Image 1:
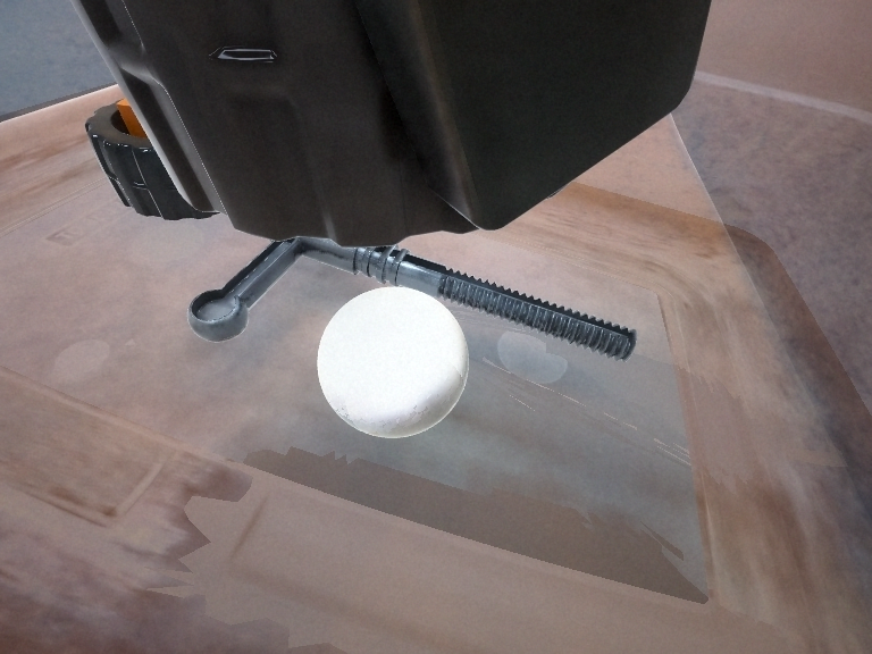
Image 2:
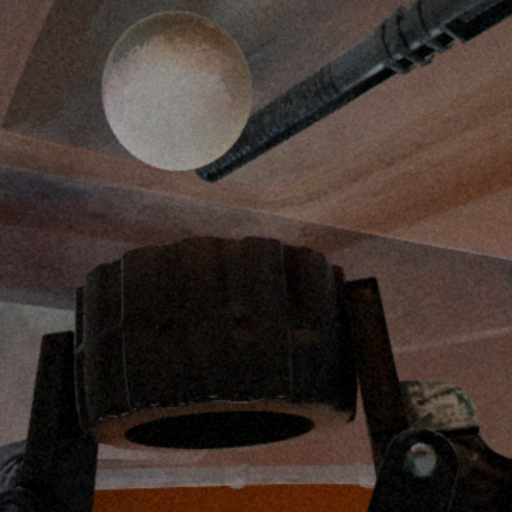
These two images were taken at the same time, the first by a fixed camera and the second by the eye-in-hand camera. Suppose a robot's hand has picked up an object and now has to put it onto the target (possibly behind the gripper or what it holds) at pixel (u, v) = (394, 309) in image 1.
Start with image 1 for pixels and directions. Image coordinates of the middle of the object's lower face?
[387, 132]

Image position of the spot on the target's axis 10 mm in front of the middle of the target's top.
[394, 272]

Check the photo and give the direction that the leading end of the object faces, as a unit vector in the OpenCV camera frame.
[0.03, 0.66, 0.75]

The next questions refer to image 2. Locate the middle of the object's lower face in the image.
[211, 295]

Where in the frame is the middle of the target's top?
[180, 161]

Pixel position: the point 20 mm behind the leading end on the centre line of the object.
[216, 379]

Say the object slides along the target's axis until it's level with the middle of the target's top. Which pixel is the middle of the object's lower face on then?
[204, 159]

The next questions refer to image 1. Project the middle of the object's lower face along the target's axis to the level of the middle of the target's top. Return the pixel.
[389, 291]

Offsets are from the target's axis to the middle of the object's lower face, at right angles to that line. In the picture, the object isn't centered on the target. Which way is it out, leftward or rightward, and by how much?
Leftward, 1.0 mm

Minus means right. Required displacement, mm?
-1.0 mm

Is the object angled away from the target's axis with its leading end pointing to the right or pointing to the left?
right

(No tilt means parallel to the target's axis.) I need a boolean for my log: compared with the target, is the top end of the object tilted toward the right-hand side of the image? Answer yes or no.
no

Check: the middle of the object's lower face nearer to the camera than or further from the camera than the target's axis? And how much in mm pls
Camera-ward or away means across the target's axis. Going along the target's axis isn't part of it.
further, 5.5 mm

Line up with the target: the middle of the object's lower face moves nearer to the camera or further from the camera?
nearer

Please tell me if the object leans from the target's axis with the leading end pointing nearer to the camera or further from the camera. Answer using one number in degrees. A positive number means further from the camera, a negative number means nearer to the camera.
+1

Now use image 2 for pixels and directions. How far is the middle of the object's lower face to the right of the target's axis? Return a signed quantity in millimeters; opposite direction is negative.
+5.6

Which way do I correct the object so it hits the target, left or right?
left

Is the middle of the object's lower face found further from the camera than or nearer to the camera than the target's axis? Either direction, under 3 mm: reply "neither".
neither
